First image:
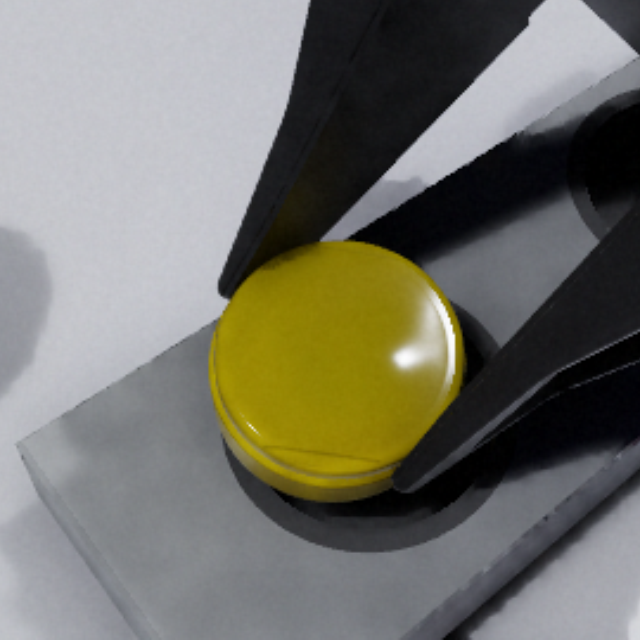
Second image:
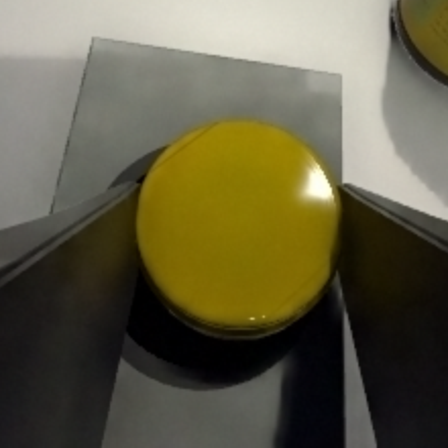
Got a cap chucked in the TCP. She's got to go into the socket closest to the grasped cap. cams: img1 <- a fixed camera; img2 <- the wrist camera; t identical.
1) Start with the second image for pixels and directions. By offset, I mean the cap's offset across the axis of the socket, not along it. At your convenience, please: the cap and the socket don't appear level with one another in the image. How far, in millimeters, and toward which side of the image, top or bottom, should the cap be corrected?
Toward the bottom, 3.1 mm
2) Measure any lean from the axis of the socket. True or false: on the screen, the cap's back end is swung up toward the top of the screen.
True
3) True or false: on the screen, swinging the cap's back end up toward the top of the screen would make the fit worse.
True
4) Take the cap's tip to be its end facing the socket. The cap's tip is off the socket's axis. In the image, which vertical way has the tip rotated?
Down
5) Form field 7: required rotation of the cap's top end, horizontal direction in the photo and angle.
Right, 8°
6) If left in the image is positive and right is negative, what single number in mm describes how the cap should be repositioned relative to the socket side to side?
+6.1 mm
